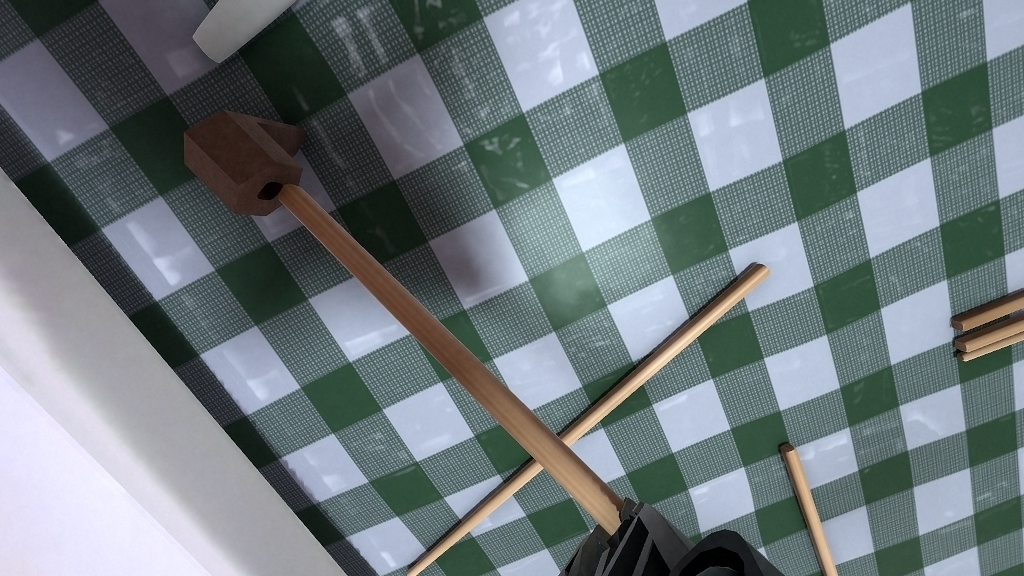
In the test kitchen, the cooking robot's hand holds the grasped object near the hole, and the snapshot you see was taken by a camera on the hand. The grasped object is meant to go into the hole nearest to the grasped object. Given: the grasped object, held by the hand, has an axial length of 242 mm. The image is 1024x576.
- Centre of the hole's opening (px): x=270, y=191
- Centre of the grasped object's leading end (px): x=288, y=192
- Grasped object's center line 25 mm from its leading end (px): x=340, y=243
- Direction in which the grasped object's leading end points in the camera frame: [-0.73, -0.63, 0.28]
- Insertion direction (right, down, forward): [-0.71, -0.71, 0.00]
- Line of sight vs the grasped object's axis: 44°
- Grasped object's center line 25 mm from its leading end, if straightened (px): x=349, y=252
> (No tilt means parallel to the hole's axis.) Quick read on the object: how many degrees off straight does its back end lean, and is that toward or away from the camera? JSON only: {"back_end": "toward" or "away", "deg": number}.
{"back_end": "toward", "deg": 16}
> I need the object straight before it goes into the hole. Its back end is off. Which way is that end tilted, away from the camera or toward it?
Toward the camera.
